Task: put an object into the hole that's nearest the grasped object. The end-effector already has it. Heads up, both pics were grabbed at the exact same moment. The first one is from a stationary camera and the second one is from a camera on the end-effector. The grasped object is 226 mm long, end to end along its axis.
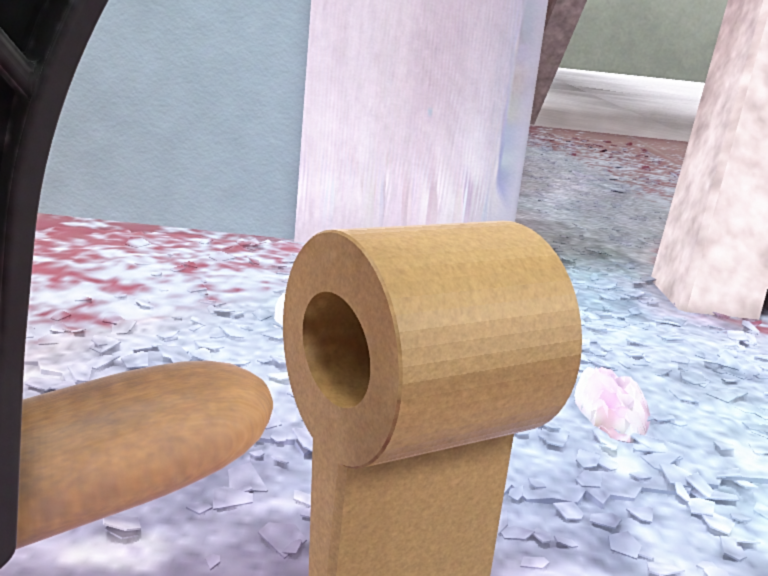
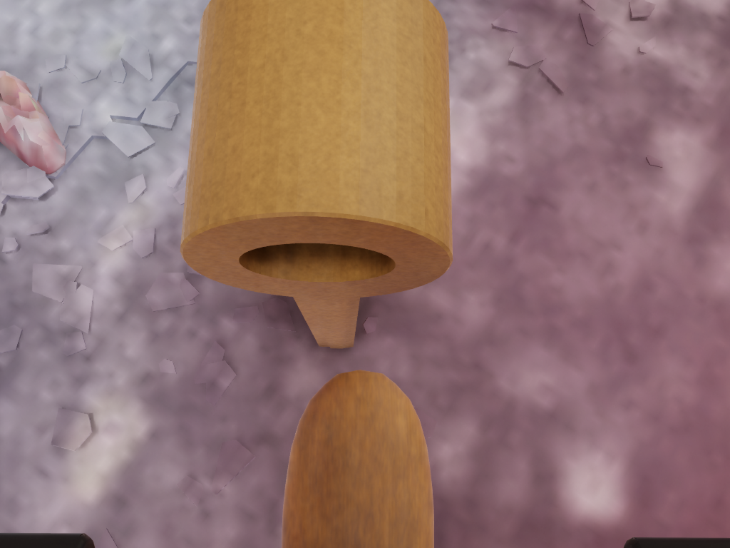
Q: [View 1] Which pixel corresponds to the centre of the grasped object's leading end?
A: (267, 393)
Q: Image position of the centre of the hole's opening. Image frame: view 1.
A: (334, 349)
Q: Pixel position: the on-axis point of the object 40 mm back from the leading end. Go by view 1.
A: (68, 456)
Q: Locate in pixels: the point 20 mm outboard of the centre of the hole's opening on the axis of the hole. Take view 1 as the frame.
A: (252, 360)
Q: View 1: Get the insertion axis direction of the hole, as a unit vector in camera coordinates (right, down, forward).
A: [0.84, -0.08, 0.53]
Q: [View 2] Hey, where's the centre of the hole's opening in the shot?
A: (317, 264)
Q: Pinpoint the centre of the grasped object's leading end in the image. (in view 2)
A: (360, 369)
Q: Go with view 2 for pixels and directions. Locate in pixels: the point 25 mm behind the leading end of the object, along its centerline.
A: (359, 500)
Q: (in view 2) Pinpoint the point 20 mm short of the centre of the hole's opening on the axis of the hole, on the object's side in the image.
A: (314, 363)
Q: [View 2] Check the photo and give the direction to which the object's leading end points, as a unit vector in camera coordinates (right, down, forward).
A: [0.01, -0.99, 0.14]
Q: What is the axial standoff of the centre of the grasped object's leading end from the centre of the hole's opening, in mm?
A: 20.5 mm
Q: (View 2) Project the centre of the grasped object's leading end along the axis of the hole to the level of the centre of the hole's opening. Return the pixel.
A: (362, 270)
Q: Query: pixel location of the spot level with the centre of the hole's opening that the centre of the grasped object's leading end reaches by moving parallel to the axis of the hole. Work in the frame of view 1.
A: (352, 379)
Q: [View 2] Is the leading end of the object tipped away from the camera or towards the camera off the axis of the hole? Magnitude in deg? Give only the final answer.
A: Towards, 9 degrees
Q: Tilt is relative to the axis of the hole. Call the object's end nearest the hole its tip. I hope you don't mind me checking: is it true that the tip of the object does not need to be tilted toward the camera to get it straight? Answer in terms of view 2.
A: Yes
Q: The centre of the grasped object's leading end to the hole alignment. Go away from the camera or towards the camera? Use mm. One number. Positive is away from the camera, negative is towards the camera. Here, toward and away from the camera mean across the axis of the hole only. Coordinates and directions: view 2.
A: -3.6
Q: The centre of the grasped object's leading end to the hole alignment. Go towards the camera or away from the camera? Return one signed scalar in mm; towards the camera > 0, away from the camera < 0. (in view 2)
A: 3.6
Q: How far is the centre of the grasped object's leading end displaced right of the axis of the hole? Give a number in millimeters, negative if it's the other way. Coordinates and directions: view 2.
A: 9.1
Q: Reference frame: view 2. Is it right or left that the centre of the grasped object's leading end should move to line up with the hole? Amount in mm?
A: Left, 9.1 mm
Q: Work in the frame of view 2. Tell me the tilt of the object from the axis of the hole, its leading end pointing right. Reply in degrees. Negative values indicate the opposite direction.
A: -1
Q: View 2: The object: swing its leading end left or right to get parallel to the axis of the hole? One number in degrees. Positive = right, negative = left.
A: 1
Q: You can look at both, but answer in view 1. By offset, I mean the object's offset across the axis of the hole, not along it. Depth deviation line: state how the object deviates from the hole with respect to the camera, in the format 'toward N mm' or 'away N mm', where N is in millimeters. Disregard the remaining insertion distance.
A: toward 6.5 mm
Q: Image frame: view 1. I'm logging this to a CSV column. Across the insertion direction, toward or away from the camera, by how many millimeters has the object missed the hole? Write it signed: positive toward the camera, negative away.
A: 6.5
